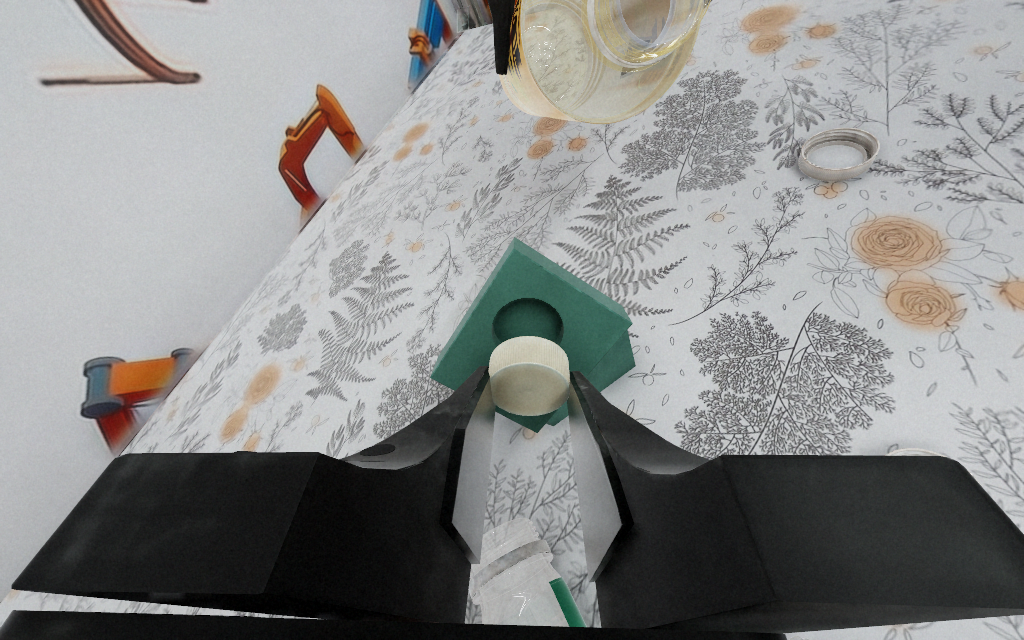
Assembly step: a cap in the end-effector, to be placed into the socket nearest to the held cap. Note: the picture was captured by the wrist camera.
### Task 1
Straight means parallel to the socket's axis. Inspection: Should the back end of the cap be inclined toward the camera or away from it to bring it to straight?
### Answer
The back end should be inclined 15° toward the camera.

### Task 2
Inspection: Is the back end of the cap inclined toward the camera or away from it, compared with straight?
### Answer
The back end is inclined 15° away from the camera.

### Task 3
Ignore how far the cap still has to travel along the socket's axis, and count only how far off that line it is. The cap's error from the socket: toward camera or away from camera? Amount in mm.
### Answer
Away from camera, 4.2 mm.

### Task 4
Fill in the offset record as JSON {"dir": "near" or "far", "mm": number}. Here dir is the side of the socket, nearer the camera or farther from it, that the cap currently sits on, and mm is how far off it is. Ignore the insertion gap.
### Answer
{"dir": "far", "mm": 4.2}
